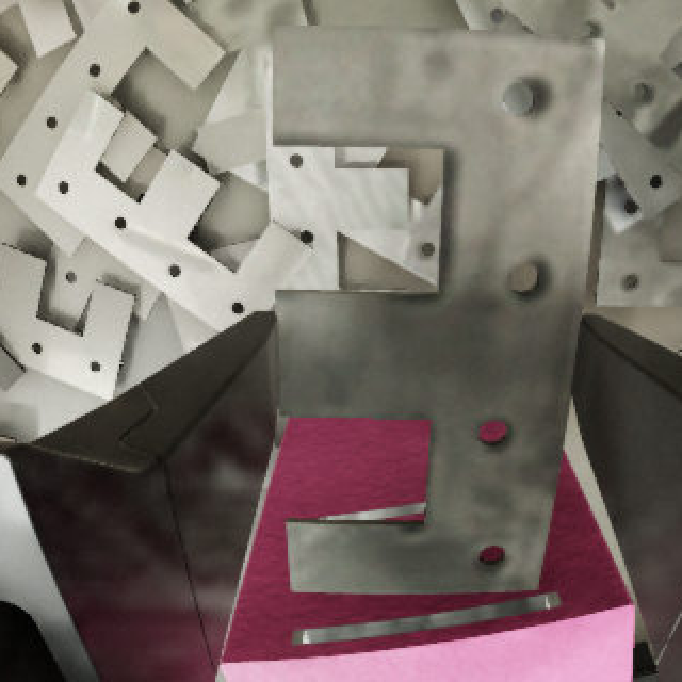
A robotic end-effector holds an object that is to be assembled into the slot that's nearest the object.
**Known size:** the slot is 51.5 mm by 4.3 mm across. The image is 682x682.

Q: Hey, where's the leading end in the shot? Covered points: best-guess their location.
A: [415, 591]
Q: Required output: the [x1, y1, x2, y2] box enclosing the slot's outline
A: [302, 594, 549, 643]
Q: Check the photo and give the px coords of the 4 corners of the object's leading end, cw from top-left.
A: [291, 586], [536, 585], [537, 590], [291, 591]
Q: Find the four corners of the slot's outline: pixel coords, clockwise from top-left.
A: [304, 629], [545, 594], [549, 607], [302, 643]
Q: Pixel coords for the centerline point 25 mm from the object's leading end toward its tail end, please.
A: [421, 490]
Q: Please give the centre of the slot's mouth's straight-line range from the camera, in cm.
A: 14.6 cm
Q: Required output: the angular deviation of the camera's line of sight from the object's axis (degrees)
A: 46°
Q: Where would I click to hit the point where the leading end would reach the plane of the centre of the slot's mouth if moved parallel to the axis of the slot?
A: [424, 627]
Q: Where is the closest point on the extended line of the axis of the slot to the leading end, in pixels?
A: [416, 586]
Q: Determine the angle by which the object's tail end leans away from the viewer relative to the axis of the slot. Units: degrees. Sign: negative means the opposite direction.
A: -3
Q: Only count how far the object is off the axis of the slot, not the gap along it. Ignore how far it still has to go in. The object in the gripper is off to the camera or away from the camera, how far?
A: To the camera, 1 mm.
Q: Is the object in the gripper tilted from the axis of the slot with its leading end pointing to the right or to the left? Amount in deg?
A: left, 12°
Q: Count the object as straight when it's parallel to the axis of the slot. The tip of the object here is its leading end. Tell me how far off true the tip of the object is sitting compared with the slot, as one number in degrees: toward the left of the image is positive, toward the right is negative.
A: 12°
